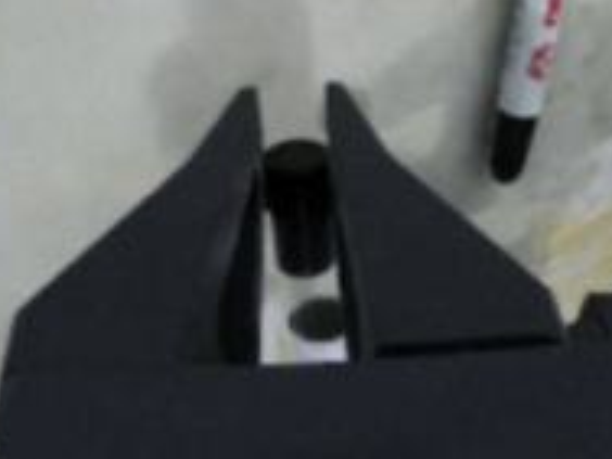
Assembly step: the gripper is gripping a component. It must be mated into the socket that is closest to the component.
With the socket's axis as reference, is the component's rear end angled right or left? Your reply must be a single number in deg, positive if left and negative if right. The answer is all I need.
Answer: -1
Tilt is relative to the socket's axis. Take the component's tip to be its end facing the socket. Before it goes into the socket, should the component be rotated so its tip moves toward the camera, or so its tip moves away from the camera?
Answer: It should be rotated so its tip moves away from the camera.
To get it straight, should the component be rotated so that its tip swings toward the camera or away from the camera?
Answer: Away from the camera
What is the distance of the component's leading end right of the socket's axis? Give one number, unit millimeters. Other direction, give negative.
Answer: -2.1
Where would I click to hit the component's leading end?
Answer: [305, 261]
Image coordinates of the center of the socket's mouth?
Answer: [322, 318]
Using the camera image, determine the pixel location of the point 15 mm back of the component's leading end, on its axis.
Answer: [299, 196]
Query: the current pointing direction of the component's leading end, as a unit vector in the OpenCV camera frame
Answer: [0.07, 0.88, 0.46]
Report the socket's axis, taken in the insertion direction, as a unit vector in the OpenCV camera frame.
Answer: [0.07, 0.84, 0.54]
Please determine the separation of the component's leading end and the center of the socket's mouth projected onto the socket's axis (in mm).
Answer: 16.4
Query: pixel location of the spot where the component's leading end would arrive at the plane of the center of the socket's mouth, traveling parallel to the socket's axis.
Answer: [312, 319]
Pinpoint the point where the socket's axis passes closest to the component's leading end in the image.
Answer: [316, 259]
